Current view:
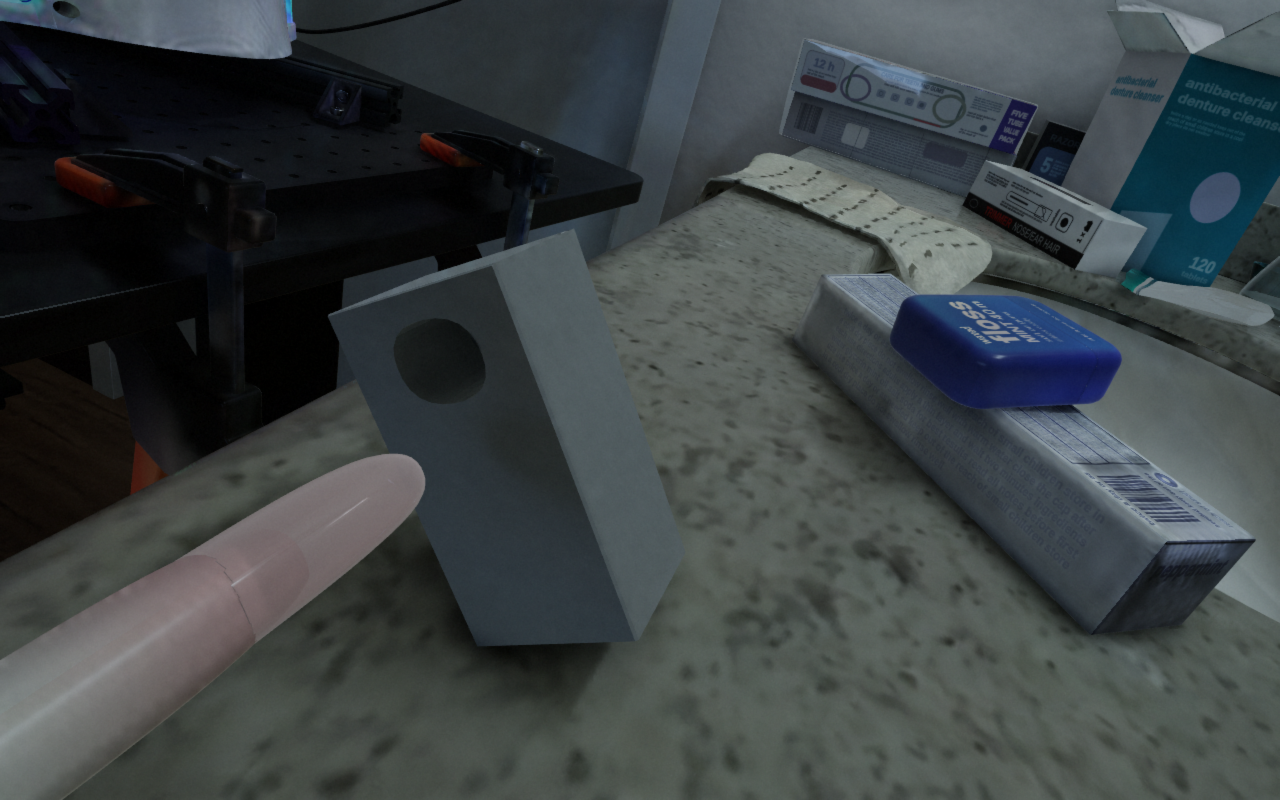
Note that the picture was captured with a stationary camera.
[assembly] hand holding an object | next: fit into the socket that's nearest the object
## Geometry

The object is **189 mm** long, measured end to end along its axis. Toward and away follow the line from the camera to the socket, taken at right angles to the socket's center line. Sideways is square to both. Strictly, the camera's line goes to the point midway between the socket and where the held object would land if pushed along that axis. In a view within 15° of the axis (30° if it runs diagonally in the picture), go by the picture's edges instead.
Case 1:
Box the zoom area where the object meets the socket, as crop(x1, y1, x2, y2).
crop(0, 80, 720, 800)
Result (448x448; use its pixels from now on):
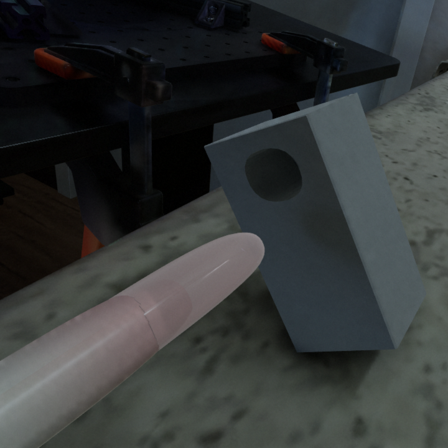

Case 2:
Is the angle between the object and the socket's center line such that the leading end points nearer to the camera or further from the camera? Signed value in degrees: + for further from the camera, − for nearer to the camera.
+1

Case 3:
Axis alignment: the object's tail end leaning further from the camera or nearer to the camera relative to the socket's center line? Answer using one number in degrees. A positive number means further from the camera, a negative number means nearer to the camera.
-1

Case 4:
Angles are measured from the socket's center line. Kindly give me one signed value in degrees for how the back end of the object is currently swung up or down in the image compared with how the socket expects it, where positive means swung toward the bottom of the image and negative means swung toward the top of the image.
-2°

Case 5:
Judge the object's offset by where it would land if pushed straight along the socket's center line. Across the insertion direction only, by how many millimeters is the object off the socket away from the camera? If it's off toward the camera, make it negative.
-1.5 mm
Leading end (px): (251,244)
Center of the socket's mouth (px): (273,175)
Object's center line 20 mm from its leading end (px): (171,298)
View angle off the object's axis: 46°
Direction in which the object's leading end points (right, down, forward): [0.35, -0.34, 0.87]

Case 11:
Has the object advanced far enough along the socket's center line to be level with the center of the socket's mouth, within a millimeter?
No
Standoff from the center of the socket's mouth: 18.2 mm
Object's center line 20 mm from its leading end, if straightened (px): (172,303)
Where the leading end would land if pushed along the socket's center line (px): (301,206)
